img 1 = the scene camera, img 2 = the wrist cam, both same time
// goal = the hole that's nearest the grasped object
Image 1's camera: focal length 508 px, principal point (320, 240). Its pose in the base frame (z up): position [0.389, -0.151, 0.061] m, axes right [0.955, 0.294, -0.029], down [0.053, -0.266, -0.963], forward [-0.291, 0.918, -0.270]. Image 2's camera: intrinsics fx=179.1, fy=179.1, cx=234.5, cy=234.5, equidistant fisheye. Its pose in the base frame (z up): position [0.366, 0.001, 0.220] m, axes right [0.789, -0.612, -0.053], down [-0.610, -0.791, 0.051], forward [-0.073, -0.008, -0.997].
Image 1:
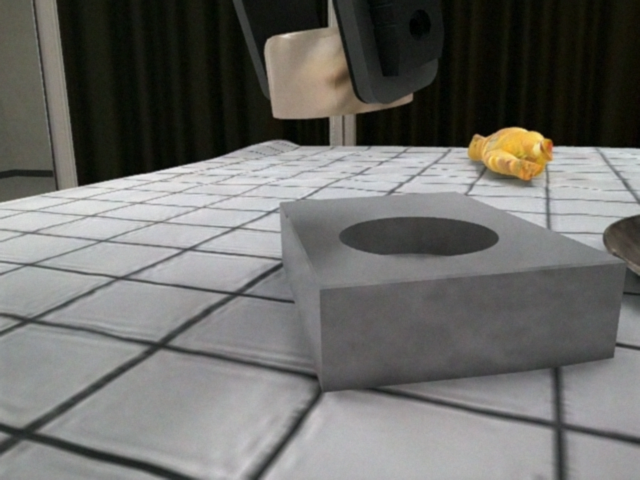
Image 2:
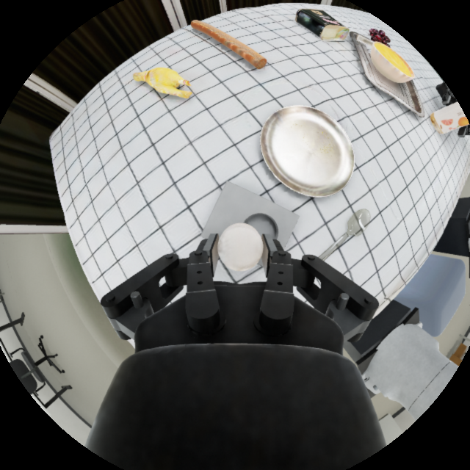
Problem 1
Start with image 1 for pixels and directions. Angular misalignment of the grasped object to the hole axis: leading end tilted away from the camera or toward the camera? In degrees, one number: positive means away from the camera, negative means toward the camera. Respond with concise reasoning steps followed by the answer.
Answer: If it were straight, the grasped object would be seen about 89° from end-on
It's seen about 84° from end-on
Its back end leans 89 - 84 = 5° toward the camera, so its leading end points away from the camera
Answer: 5

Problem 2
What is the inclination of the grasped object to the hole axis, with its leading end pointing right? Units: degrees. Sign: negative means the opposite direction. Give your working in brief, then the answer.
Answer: Leading end at (342, 106)
20 mm back along its center line: (334, 29)
If it were straight, that would be at (341, 29)
The difference has a component of 5.9 px left
At about 3.75 px/mm, that's 5.9 / 3.75 = 1.6 mm
Its back end leans asin(1.6 / 20) = 5° that way, so its leading end points right
Answer: 5

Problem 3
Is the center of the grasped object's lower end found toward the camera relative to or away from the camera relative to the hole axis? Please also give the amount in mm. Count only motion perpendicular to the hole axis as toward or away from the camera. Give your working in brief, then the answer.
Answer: Leading end at (342, 106), hole at (416, 234)
Gap along the axis ≈ 34.2 mm
Pushed straight in, it lands at (344, 226)
Its miss has a component of 8.2 px away from the camera
Scale that way ≈ 0.88 px/mm
Offset = 8.2 / 0.88 = 9.3 mm
Answer: away, 9.3 mm
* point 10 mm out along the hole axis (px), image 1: (417, 198)
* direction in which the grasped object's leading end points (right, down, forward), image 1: [0.12, 0.93, 0.35]
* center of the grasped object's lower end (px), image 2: (240, 244)
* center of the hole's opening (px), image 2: (259, 232)
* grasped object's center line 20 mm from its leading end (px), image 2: (240, 249)
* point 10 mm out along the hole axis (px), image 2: (260, 233)
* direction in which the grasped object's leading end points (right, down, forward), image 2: [0.03, -0.17, 0.98]
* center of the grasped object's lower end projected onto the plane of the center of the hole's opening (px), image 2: (241, 241)

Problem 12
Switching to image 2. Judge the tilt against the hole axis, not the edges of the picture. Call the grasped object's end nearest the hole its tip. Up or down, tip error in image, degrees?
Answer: Up 7°

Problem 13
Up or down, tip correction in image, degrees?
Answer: Down 7°
